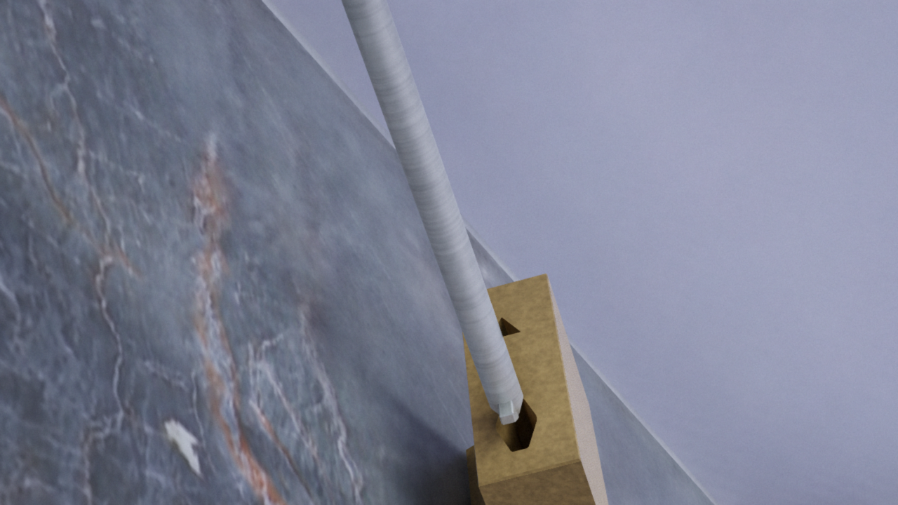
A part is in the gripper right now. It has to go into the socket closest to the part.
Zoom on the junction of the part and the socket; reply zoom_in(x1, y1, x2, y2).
zoom_in(340, 195, 650, 505)
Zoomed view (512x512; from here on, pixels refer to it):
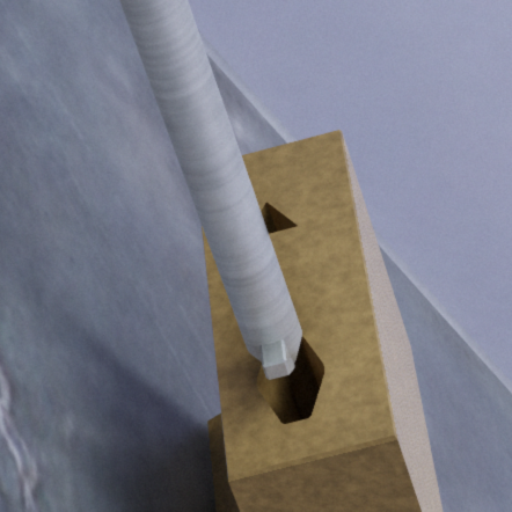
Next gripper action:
It's lined up and straight, so guide it straight in.
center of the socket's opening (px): (290, 376)
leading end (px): (282, 361)
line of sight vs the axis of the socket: 47 degrees
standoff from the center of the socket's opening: 3 mm
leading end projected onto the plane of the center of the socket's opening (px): (287, 376)
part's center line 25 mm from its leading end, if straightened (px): (227, 211)
